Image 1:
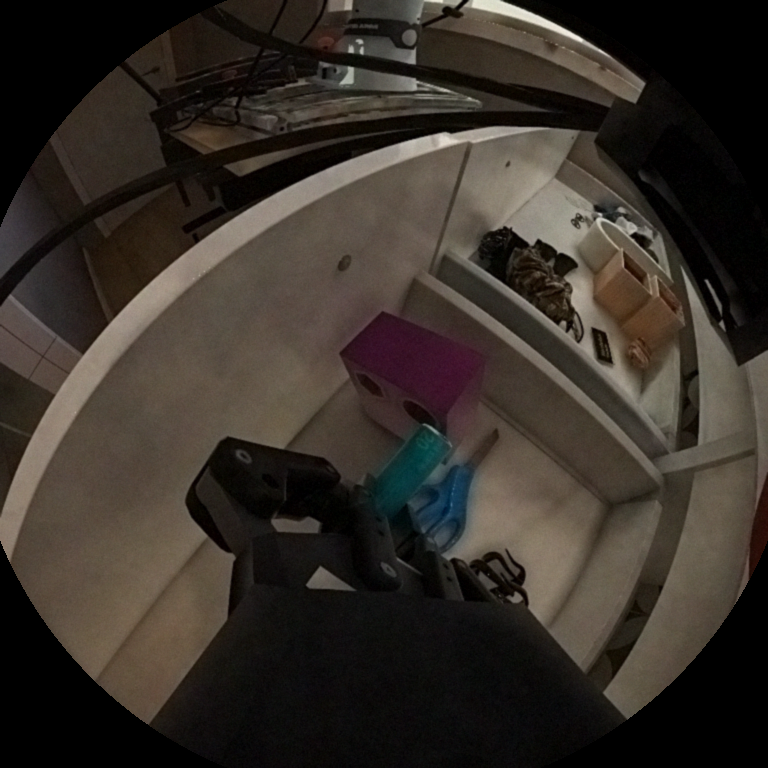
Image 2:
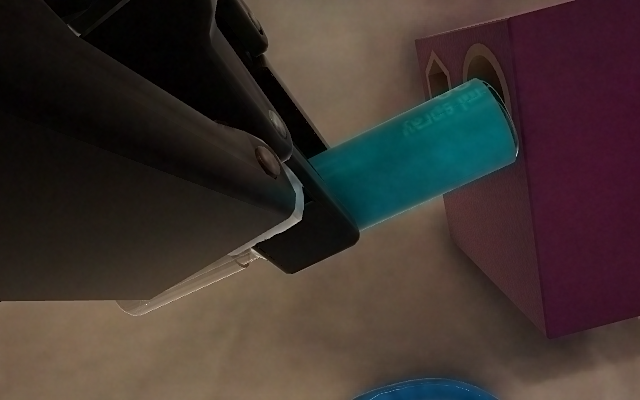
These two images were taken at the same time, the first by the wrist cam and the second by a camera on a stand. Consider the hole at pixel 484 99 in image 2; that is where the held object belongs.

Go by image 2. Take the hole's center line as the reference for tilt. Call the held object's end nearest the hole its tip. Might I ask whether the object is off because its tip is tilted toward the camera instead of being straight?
Yes
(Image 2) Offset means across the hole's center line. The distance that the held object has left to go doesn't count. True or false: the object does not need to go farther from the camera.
False
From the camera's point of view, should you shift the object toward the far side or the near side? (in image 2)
The far side
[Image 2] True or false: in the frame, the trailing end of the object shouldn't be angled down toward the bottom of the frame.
True
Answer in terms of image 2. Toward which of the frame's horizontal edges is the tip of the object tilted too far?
Toward the top edge
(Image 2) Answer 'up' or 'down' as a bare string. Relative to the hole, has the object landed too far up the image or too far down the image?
down
